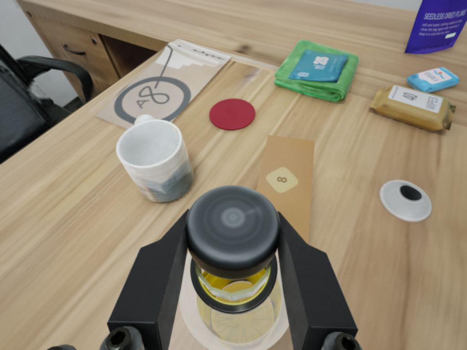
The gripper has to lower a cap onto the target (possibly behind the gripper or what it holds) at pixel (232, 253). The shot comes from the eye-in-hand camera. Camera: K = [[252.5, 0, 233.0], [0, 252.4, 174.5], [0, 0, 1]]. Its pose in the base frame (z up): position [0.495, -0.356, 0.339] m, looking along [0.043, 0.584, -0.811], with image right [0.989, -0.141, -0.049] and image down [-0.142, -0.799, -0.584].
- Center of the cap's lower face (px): [232, 234]
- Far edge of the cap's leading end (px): [227, 198]
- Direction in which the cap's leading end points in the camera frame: [-0.02, 0.69, 0.72]
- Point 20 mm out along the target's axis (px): [230, 235]
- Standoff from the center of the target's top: 3.2 mm
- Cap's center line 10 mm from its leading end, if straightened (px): [231, 224]
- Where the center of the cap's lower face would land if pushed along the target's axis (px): [232, 236]
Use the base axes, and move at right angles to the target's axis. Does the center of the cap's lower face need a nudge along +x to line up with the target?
No
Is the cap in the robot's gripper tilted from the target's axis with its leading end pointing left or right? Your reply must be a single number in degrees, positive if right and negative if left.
-5
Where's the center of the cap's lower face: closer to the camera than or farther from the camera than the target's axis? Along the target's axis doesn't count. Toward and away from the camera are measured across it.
Farther
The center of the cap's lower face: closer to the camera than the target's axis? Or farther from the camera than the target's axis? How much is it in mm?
Farther, 7.5 mm
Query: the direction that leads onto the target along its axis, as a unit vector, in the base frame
[0.00, 0.00, -1.00]
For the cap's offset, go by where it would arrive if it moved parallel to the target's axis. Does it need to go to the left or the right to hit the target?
left
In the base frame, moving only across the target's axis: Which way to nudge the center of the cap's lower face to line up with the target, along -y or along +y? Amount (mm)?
-y, 7.5 mm
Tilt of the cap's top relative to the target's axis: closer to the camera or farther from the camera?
Farther
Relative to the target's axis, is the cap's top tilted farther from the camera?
Yes
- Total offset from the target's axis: 7.6 mm
